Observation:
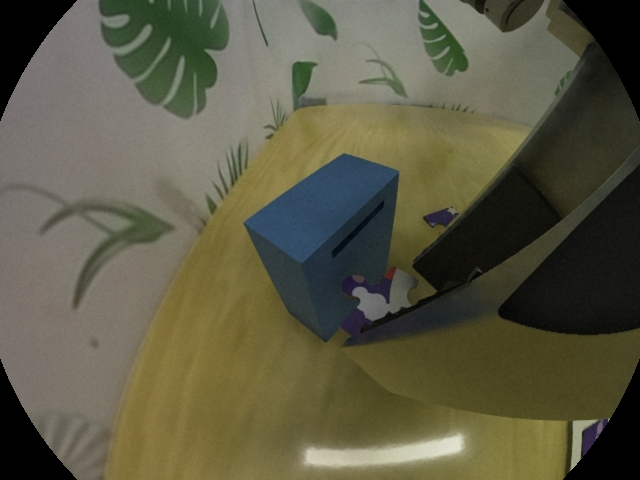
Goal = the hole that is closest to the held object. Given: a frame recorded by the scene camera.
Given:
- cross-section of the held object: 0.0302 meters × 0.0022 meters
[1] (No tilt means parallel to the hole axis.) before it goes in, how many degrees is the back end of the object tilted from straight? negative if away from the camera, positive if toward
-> +5°

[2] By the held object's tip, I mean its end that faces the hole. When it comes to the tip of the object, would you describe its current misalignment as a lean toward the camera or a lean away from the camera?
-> Away

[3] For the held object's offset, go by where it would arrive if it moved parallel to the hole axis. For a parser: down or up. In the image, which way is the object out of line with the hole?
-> down

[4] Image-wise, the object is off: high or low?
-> Low

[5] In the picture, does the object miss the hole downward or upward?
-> It misses downward in the picture.
